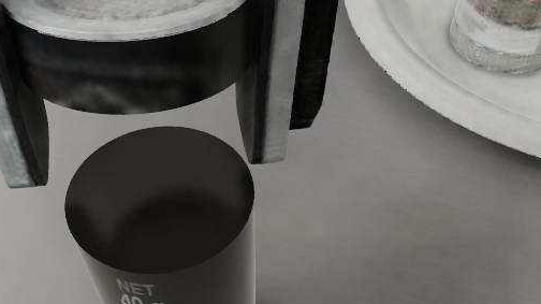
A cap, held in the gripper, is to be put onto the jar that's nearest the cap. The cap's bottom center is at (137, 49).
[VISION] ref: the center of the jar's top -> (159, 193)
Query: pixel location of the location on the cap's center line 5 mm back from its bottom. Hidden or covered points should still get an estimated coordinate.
(134, 22)

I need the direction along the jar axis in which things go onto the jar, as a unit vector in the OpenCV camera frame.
[0.03, 0.58, 0.81]

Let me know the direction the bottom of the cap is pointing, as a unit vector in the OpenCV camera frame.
[0.01, 0.72, 0.70]

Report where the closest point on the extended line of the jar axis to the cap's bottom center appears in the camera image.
(133, 69)

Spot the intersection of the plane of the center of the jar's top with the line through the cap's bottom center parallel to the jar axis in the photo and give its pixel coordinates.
(162, 174)

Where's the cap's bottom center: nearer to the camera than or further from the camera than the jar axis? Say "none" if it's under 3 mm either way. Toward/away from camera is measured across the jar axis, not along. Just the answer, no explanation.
Further

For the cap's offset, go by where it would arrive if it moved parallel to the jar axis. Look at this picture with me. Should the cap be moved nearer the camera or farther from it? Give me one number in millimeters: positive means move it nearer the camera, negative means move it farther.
+5 mm

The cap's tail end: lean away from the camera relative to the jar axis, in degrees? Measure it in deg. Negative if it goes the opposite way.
10

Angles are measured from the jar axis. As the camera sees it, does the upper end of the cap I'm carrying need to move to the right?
No

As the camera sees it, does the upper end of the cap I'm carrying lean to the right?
Yes
